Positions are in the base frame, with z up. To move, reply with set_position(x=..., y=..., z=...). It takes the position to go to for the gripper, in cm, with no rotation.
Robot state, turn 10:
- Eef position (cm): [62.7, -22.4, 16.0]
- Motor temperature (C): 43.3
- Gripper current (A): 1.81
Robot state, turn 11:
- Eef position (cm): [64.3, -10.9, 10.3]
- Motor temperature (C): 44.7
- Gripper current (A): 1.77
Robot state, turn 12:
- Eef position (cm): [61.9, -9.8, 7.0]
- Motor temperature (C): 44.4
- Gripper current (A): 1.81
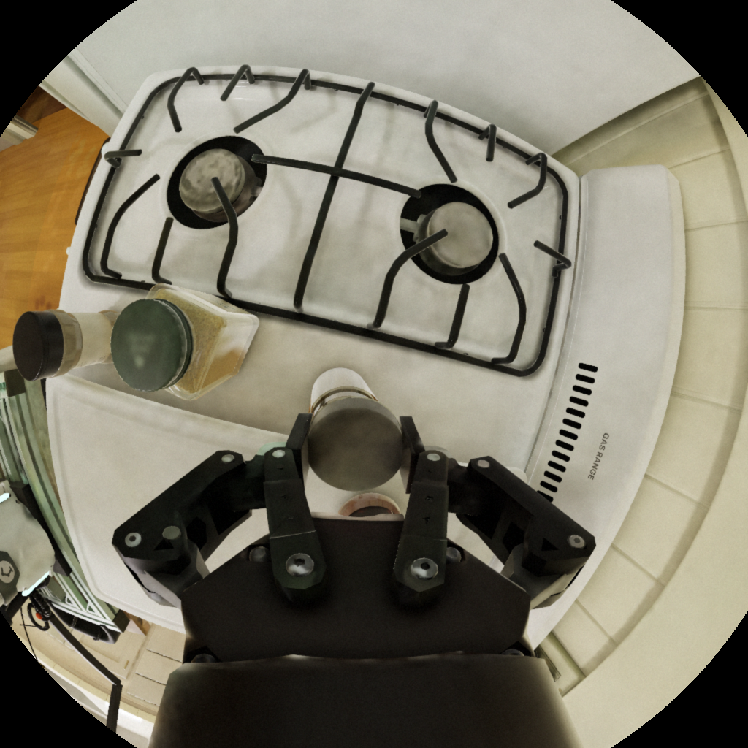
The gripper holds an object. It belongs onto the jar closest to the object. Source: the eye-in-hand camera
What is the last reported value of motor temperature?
44.4 C
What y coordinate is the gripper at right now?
-9.8
